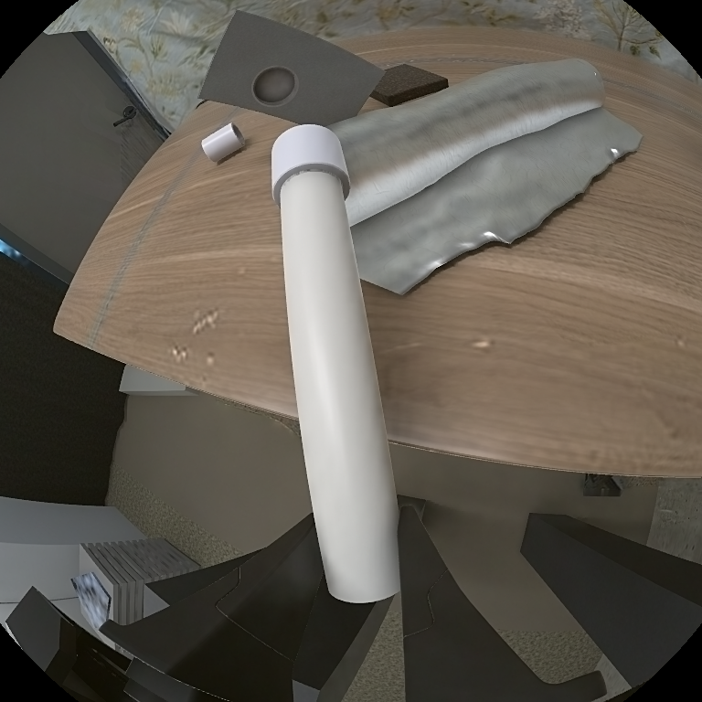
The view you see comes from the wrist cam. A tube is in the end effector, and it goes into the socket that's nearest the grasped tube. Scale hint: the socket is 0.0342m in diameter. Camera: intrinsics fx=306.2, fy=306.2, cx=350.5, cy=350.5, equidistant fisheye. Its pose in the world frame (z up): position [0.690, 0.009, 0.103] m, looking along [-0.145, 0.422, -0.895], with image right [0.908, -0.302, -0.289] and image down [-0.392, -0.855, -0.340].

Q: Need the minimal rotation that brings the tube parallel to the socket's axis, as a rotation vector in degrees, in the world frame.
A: [-8, 0, 12]

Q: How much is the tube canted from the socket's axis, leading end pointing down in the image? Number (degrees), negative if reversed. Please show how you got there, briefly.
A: Leading end at (306, 151)
50 mm back along its center line: (315, 226)
If it were straight, that would be at (333, 205)
The difference has a component of 19.6 px down in the image
At about 2.0 px/mm, that's 19.6 / 2.0 = 9.8 mm
Its rear end leans asin(9.8 / 50) = 11° that way, so its leading end points up in the image
=> -11

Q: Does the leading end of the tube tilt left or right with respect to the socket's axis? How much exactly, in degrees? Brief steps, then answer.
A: Leading end at (306, 151)
50 mm back along its center line: (315, 226)
If it were straight, that would be at (333, 205)
The difference has a component of 19.1 px left
At about 2.6 px/mm, that's 19.1 / 2.6 = 7.3 mm
Its rear end leans asin(7.3 / 50) = 8° that way, so its leading end points right
=> 8 deg right

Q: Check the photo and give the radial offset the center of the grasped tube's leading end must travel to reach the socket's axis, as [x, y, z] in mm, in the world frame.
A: [2.4, 0.0, 8.4]

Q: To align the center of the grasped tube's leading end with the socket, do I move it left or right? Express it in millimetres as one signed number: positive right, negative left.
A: -0.3

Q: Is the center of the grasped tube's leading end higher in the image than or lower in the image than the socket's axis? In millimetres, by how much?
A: 8.7 mm lower

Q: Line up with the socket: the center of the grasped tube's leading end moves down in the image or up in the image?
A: up

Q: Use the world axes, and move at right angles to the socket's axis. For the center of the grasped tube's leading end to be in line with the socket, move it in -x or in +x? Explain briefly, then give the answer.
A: Move right ≈ -0.3 mm, along [0.95, 0.00, -0.30]
Move down in the image ≈ -8.7 mm, along [-0.30, 0.00, -0.95]
x: -0.3 × 0.95 + -8.7 × -0.3 = 2.3 mm
=> +x
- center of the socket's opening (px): (275, 86)
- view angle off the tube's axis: 37 deg
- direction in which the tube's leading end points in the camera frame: [-0.15, -0.96, 0.25]

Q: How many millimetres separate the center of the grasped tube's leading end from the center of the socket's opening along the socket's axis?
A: Hard to tell when looking along the axis: probably 98 to 126 mm. A side view would help.
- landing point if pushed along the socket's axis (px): (277, 96)
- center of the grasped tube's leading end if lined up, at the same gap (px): (304, 136)
